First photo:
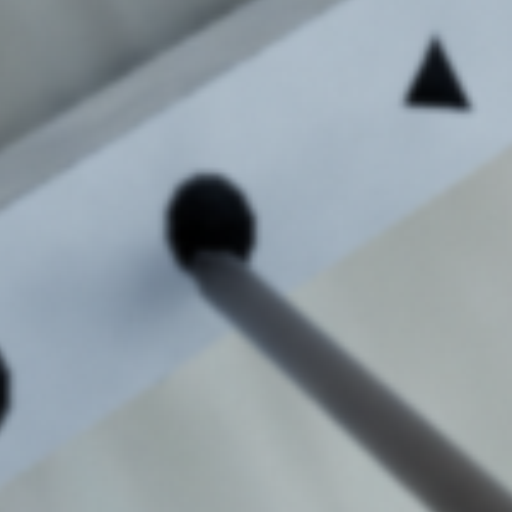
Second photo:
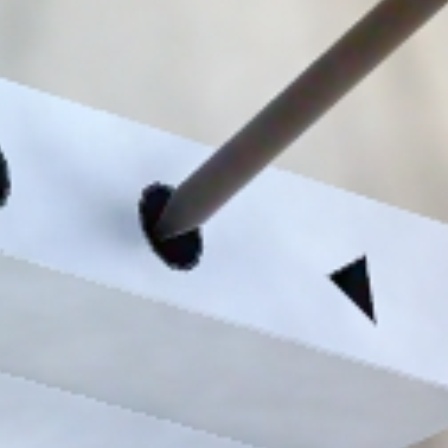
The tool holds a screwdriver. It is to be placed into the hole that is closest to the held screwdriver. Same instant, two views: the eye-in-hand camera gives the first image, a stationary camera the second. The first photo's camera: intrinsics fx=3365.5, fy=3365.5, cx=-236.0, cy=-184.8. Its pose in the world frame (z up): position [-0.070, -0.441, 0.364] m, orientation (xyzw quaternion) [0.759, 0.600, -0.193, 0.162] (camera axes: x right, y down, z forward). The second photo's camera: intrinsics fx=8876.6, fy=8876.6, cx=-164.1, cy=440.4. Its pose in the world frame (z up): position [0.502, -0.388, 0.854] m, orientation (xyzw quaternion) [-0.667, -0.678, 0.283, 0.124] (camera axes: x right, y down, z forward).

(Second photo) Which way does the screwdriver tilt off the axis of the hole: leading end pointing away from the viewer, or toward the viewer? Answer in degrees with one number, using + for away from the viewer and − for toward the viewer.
25
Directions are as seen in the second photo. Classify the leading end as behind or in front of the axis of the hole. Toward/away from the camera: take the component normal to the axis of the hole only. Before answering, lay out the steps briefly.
The second photo: leading end at (158, 234), hole at (170, 226)
The first photo: leading end at (199, 259), hole at (211, 228)
Let g be the gap along the axis, d the offset away from the second photo's camera, and s the offset downward in the second photo
s ≈ 0.2 mm
In the second photo it looks -1.6 mm out along the axis: 0.82 g + 0.58 d = -1.6
In the first photo it looks 2.7 mm across the axis (down is positive): -0.75 d + 0.66 s = 2.7
Solving: g = 0.5 mm, d = -3.4 mm
So: in front
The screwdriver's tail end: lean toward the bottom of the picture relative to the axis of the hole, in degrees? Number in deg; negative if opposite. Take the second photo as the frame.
-8
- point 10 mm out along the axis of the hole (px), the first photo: (274, 219)
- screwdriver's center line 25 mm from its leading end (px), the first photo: (266, 318)
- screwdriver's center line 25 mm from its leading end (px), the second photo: (245, 156)
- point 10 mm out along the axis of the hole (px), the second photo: (238, 195)
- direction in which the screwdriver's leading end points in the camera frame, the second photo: [-0.34, 0.32, 0.88]
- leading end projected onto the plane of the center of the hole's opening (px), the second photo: (155, 236)
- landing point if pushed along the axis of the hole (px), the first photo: (197, 259)
